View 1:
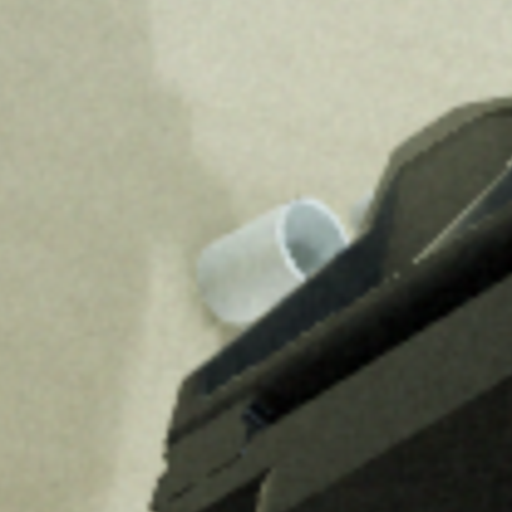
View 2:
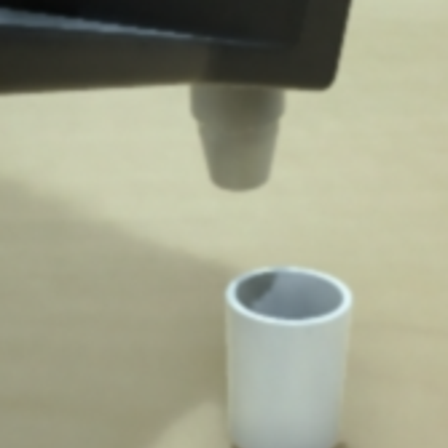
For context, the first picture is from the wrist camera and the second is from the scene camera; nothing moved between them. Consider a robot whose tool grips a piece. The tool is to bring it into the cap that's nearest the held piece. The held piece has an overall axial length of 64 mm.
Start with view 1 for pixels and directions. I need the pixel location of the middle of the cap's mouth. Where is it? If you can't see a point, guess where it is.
(315,243)

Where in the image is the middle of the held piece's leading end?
(365,221)

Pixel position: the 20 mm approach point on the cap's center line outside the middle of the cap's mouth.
(415,198)

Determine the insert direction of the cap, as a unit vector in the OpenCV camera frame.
[-0.82, 0.34, 0.47]

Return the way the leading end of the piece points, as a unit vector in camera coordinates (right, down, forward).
[-0.82, 0.20, 0.54]

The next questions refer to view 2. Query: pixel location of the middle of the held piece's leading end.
(239,180)

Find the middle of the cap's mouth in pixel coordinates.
(289,294)

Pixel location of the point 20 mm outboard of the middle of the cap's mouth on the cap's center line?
(297,137)

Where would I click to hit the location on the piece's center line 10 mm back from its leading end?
(238,101)

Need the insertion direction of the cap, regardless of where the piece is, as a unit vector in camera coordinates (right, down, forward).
[-0.03, 0.96, 0.28]

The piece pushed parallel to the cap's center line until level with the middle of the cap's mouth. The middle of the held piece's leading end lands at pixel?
(235,302)

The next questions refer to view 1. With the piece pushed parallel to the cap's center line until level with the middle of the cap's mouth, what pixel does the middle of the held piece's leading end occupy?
(287,256)

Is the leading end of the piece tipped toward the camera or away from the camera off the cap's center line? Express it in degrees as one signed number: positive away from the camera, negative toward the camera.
6

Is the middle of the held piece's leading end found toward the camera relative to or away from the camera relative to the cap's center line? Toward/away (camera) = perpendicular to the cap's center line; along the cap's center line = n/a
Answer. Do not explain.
Toward

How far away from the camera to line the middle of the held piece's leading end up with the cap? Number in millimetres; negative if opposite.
6.9

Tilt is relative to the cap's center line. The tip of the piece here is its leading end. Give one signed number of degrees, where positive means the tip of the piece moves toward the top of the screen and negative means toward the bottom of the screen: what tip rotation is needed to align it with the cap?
-6

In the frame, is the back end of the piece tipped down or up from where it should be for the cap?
down

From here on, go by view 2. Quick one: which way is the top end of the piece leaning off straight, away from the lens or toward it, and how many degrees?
Toward the lens, 8°

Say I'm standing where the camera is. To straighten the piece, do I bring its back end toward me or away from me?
Away
